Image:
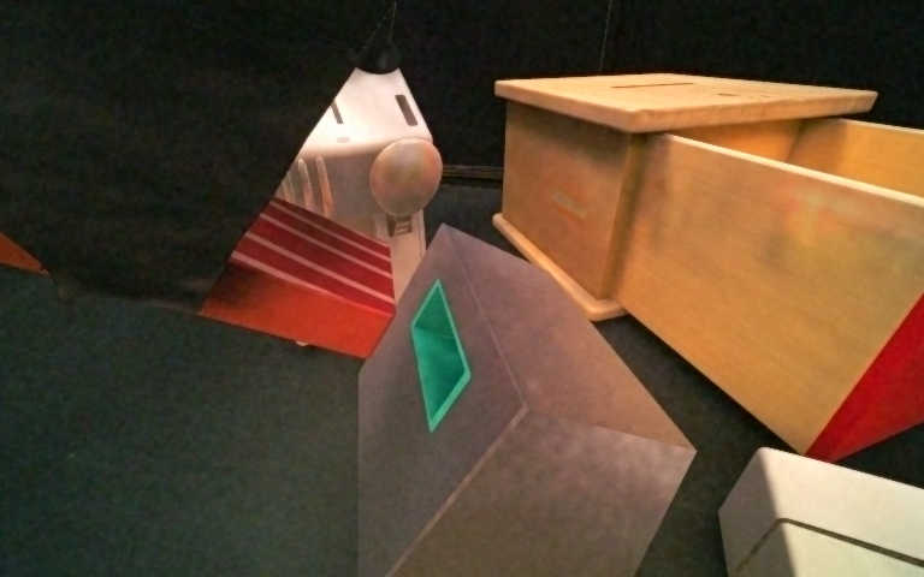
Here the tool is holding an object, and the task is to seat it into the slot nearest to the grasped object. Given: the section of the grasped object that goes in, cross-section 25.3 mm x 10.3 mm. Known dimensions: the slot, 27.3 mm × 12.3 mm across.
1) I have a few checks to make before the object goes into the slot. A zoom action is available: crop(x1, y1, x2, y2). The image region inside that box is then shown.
crop(150, 200, 500, 550)
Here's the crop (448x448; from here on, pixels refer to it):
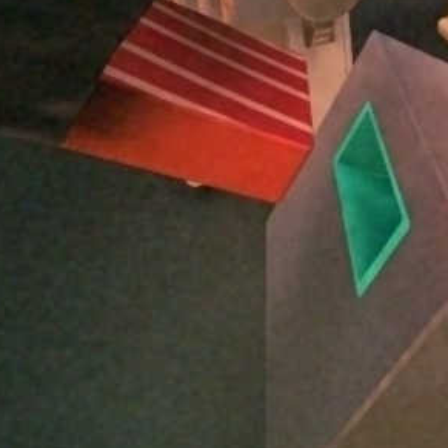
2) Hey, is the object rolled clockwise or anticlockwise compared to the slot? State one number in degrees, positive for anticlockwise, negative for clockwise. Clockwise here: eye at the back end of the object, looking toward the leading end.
-2
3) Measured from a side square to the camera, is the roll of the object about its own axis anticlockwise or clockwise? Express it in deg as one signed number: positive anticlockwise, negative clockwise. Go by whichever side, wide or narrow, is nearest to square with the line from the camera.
-32
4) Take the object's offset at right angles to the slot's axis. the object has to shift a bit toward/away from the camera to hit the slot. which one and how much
toward, 1.1 mm
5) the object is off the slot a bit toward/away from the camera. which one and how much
away, 1.1 mm
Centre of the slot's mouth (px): (364, 186)
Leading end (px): (296, 123)
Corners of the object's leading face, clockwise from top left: (306, 55), (317, 150), (282, 207), (281, 103)
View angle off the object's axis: 75 deg
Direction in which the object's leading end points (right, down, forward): [0.84, 0.33, 0.43]
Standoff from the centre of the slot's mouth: 13.1 mm
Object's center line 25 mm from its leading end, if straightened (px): (111, 60)
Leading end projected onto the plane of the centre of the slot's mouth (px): (373, 149)
